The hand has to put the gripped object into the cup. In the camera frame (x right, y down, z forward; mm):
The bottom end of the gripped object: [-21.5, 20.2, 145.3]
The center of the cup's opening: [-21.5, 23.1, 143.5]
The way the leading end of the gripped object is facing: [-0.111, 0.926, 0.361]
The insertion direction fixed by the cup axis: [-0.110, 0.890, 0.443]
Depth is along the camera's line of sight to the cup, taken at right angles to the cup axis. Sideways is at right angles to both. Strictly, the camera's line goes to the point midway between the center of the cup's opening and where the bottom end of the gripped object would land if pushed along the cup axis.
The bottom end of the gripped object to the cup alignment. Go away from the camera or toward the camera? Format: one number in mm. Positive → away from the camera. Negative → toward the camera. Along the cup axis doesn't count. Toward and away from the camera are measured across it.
-3
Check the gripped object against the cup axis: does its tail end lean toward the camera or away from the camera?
away
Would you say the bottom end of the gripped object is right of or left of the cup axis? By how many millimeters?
0 mm
